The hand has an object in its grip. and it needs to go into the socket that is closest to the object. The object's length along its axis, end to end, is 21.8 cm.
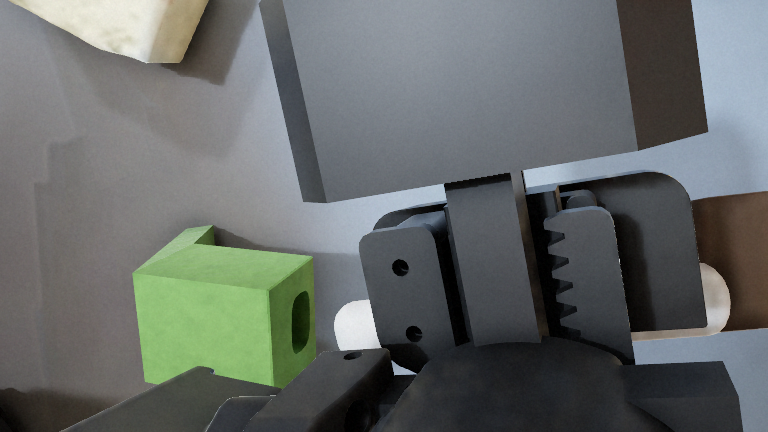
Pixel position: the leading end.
(337, 333)
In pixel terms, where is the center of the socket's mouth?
(301, 322)
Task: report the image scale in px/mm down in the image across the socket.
3.0
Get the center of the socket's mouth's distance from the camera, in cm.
20.2 cm
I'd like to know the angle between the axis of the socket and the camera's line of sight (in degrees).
66 degrees
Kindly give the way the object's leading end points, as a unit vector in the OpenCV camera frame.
[-0.93, 0.15, 0.33]
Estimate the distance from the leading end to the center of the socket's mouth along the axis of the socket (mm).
11.1 mm
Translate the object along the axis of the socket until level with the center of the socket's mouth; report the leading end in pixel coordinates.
(307, 329)
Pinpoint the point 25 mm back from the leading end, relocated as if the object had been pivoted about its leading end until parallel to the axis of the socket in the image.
(408, 343)
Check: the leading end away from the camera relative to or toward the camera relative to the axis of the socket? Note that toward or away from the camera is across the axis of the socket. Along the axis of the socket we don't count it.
away
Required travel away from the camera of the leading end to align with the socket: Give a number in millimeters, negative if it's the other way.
-6.8
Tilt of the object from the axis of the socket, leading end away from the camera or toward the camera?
away
